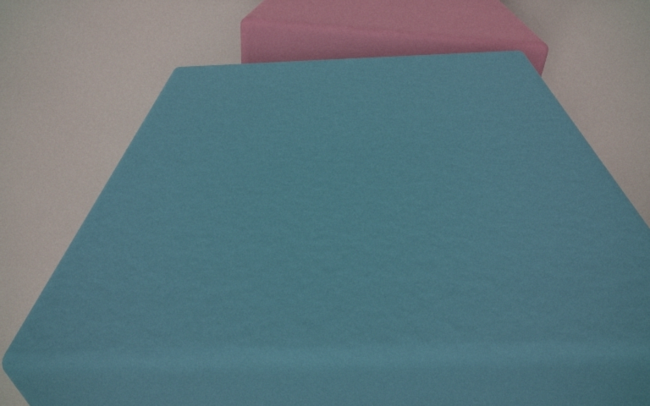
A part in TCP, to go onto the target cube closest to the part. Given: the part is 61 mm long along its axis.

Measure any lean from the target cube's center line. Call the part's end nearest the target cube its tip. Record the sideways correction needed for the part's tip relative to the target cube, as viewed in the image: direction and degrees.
Right, 4°
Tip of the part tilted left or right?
Left
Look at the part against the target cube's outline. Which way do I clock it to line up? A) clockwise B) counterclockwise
A
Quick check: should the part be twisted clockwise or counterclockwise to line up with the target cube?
clockwise
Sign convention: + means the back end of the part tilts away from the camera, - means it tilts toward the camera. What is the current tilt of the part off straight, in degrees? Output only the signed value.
+7
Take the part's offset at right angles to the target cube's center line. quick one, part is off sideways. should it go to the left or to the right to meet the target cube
to the right
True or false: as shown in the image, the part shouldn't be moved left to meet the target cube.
True
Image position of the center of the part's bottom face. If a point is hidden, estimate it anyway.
(350, 195)
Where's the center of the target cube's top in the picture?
(375, 170)
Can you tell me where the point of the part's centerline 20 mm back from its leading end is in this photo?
(352, 264)
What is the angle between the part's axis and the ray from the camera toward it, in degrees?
37
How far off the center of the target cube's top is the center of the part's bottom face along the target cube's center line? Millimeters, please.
11 mm
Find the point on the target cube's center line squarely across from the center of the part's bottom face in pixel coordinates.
(374, 195)
